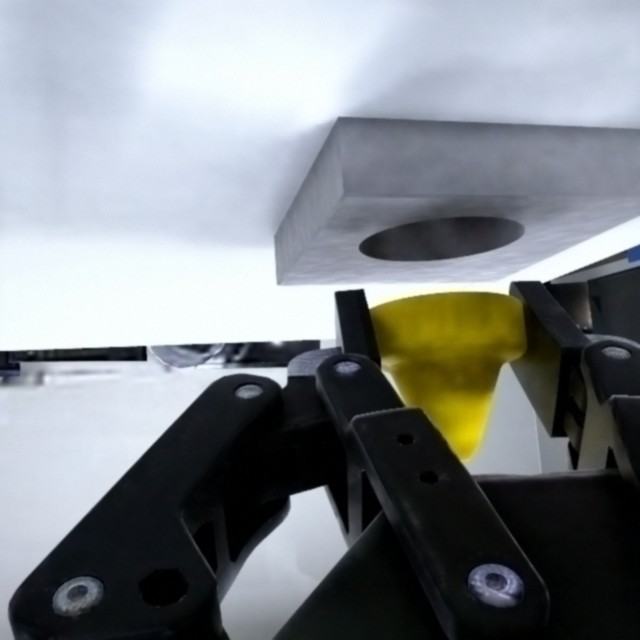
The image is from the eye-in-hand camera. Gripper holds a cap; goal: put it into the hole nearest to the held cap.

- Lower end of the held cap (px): (439, 312)
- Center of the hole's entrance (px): (440, 241)
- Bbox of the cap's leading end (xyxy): [360, 290, 522, 329]
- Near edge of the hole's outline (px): (438, 218)
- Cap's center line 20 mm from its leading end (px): (447, 395)
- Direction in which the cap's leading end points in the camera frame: [-0.05, -0.97, 0.23]
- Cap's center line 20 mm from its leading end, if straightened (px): (447, 395)
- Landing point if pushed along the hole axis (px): (433, 242)
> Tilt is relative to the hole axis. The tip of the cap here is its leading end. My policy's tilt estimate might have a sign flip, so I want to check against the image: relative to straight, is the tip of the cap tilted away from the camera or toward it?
The tip is tilted away from the camera.
